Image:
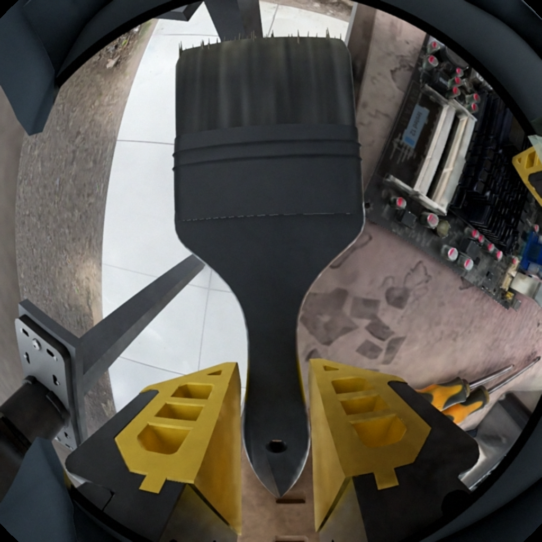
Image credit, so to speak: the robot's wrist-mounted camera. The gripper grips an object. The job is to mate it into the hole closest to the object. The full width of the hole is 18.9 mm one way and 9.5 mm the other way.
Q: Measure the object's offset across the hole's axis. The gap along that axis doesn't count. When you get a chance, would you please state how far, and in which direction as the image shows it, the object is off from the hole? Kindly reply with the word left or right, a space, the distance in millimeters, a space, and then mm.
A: left 6.8 mm
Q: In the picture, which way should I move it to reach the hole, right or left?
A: right
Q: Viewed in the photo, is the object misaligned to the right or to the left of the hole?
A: Left
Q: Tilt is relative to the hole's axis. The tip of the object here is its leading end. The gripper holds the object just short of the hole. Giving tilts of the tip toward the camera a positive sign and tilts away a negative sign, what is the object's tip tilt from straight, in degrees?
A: +6.8°
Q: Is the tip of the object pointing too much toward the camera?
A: Yes
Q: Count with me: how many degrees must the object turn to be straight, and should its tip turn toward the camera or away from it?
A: 6.8 degrees, away from the camera.
